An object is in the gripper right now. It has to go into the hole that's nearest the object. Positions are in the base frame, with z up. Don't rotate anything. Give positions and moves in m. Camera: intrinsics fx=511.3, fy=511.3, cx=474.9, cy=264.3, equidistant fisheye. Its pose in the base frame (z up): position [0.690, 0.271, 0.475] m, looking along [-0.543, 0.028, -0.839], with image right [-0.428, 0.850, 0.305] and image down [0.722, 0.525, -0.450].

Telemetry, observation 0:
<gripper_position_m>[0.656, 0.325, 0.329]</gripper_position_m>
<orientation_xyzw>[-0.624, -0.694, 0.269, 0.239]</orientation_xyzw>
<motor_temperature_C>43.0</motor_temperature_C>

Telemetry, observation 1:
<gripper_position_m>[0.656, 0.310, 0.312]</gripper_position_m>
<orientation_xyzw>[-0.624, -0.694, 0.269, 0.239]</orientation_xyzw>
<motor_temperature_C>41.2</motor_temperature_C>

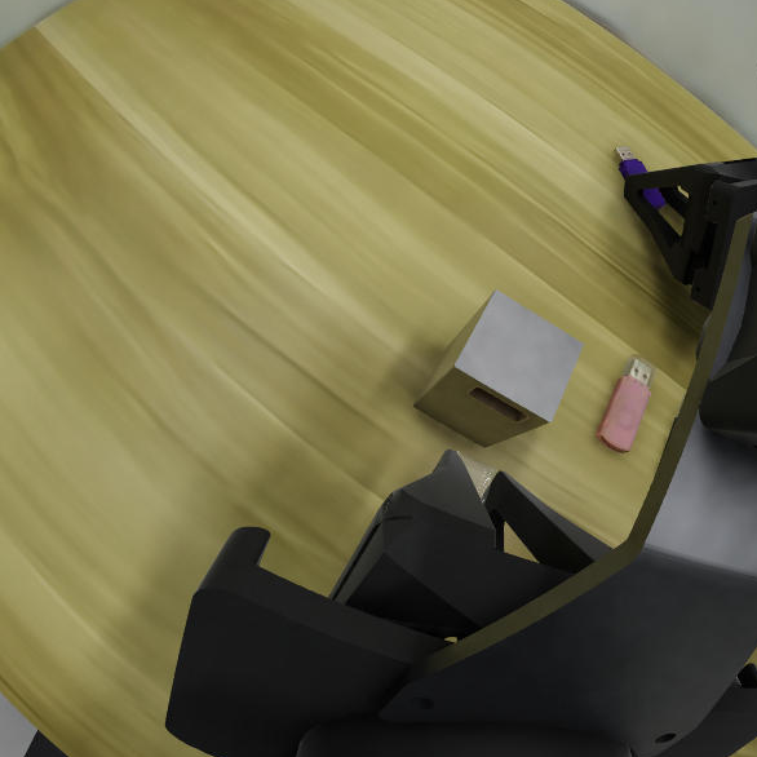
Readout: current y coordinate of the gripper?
0.310
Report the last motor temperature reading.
41.2 C
